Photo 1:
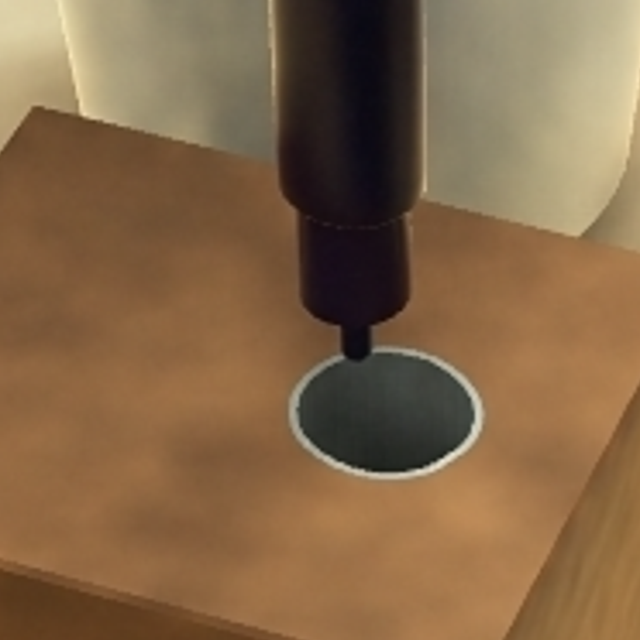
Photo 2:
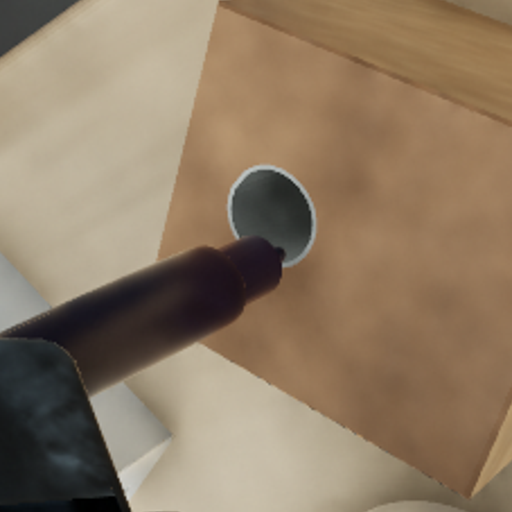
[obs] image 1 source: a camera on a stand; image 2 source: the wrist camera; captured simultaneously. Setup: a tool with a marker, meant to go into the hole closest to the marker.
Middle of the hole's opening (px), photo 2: (270, 216)
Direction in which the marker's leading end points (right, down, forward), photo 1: [0.01, 0.78, 0.62]
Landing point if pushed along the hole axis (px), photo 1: (357, 370)
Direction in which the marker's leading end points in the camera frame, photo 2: [0.62, -0.31, 0.72]
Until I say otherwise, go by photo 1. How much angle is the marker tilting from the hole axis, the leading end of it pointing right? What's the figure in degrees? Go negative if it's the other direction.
0
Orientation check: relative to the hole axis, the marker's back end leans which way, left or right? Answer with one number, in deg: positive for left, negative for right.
0
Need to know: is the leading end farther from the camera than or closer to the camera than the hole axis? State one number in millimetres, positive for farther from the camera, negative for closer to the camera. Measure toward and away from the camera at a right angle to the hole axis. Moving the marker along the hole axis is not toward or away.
5.2
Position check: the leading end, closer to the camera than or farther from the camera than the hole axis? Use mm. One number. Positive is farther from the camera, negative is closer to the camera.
5.2
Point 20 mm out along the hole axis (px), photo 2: (196, 248)
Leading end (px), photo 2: (281, 252)
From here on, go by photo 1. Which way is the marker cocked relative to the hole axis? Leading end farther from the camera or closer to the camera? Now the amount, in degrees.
Closer, 1°
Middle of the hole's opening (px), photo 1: (385, 411)
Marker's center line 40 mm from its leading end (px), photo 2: (121, 331)
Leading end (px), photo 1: (357, 358)
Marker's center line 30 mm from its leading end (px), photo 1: (347, 75)
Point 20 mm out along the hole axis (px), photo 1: (382, 228)
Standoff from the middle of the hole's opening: 1.3 mm
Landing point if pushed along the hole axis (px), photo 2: (286, 250)
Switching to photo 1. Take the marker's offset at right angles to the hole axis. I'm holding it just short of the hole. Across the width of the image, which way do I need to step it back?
To the right.
